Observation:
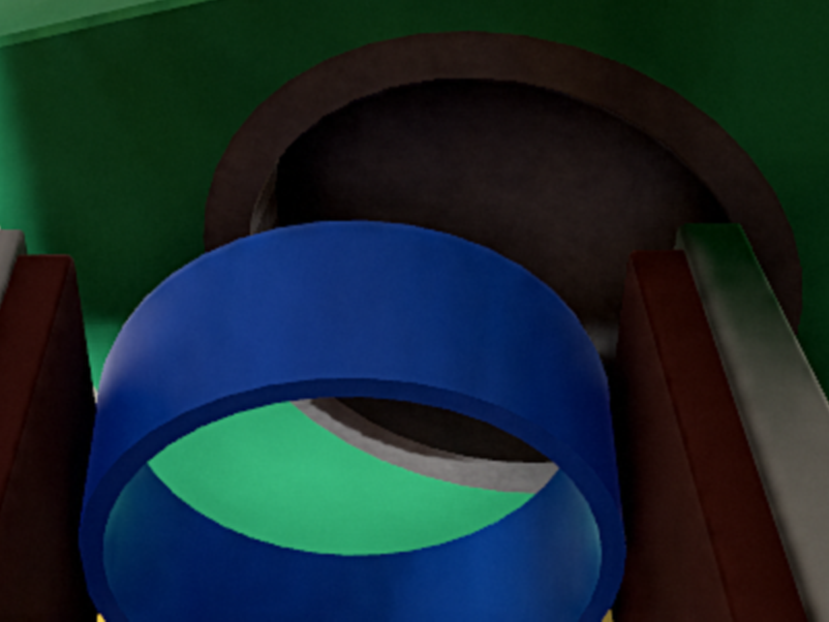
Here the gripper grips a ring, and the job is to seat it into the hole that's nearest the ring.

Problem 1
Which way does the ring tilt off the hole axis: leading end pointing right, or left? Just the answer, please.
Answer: left
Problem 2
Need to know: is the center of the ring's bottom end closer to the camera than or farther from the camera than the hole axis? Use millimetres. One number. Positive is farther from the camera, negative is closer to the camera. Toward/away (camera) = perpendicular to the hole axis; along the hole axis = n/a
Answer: +3.1
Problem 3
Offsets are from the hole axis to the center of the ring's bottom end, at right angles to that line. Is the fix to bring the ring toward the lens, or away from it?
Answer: Toward the lens, 3.1 mm.
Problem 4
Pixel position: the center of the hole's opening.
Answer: (489, 289)
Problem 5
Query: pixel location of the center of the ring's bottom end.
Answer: (354, 411)
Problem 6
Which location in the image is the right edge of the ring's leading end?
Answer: (599, 439)
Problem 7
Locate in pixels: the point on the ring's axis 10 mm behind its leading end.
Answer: (352, 538)
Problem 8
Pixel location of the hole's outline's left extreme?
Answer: (250, 226)
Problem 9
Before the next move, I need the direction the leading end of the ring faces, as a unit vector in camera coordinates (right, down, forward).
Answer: [0.01, -0.58, 0.81]
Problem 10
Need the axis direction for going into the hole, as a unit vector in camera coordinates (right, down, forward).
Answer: [0.21, -0.56, 0.80]
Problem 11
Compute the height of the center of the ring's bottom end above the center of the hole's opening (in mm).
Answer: 11.5 mm
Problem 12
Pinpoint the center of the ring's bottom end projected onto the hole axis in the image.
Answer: (464, 408)
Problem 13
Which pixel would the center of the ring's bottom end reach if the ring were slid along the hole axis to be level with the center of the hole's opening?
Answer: (388, 295)
